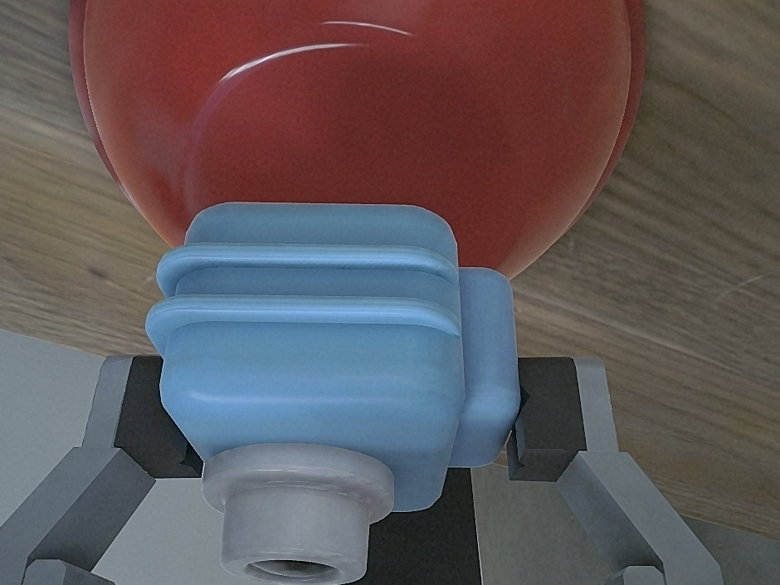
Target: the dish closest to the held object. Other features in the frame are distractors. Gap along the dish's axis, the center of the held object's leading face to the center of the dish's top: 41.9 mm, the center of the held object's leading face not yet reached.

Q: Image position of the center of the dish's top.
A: (353, 205)
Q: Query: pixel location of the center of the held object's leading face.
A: (332, 293)
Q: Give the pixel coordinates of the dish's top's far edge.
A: (343, 327)
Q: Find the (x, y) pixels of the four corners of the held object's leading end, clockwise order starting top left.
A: (190, 195), (449, 197), (430, 361), (252, 359)
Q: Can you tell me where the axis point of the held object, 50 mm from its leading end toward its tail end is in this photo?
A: (316, 556)
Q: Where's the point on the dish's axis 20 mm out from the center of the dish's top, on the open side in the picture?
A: (350, 256)
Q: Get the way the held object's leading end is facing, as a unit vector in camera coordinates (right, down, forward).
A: [0.01, -0.86, 0.50]
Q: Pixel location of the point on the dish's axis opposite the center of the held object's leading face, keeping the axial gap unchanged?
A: (346, 324)
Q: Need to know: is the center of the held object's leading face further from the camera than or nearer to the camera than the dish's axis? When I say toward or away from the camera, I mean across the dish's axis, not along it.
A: nearer
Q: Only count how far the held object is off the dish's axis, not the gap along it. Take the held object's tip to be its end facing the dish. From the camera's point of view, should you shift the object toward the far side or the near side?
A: The far side
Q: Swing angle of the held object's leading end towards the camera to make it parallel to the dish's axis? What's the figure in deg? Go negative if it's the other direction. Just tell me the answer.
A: -14.7
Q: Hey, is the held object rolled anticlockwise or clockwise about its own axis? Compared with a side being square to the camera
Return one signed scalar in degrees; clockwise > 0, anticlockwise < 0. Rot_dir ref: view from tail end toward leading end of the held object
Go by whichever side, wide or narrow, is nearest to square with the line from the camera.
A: -5.9
